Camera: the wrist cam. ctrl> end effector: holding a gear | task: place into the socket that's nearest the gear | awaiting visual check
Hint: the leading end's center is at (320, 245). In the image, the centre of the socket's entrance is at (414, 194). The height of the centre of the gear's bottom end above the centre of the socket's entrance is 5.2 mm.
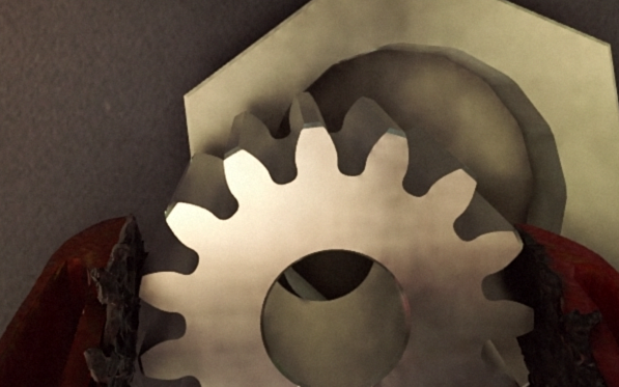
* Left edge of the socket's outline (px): (261, 194)
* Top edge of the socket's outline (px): (412, 42)

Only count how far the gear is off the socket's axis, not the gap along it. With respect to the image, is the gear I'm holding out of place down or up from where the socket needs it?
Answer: down

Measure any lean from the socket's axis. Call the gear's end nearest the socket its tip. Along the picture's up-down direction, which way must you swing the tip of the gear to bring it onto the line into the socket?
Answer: Downward

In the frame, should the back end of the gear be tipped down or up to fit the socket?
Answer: up
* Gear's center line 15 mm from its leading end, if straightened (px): (327, 269)
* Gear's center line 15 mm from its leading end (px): (328, 286)
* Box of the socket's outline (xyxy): [263, 43, 566, 348]
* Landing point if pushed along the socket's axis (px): (318, 239)
